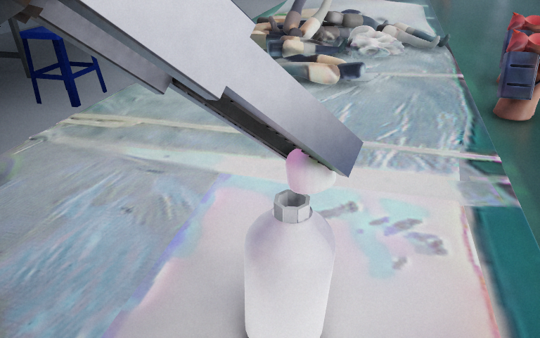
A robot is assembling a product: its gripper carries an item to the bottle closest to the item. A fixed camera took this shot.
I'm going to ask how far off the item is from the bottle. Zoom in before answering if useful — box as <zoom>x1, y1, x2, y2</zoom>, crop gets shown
<zoom>240, 140, 360, 260</zoom>
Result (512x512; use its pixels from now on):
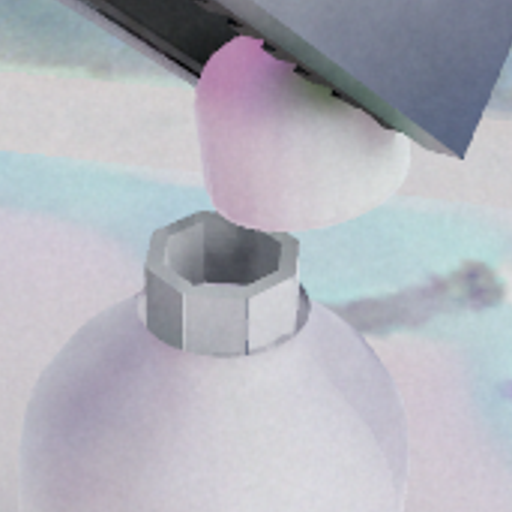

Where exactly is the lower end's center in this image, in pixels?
(308, 181)

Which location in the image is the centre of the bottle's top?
(222, 253)

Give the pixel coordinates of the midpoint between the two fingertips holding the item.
(346, 49)

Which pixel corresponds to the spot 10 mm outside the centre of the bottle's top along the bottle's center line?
(222, 144)

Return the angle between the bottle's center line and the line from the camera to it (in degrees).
55.7°

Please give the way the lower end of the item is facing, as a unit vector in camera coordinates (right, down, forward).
[0.17, 0.83, 0.53]

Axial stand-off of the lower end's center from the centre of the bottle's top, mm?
3.1 mm

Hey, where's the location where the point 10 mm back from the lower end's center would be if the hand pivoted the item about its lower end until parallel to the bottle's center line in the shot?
(312, 72)

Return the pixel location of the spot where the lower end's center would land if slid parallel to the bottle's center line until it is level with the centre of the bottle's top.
(307, 214)

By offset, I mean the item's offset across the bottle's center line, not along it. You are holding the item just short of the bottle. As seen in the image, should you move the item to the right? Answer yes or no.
No

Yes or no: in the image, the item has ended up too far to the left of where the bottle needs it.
No

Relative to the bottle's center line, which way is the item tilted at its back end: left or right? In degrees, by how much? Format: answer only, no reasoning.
Left, 8.4°

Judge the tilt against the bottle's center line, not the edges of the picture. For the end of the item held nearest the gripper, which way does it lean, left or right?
left

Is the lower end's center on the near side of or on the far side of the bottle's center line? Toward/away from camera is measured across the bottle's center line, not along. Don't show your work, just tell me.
Far side

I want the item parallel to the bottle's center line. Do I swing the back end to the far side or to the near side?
Far side
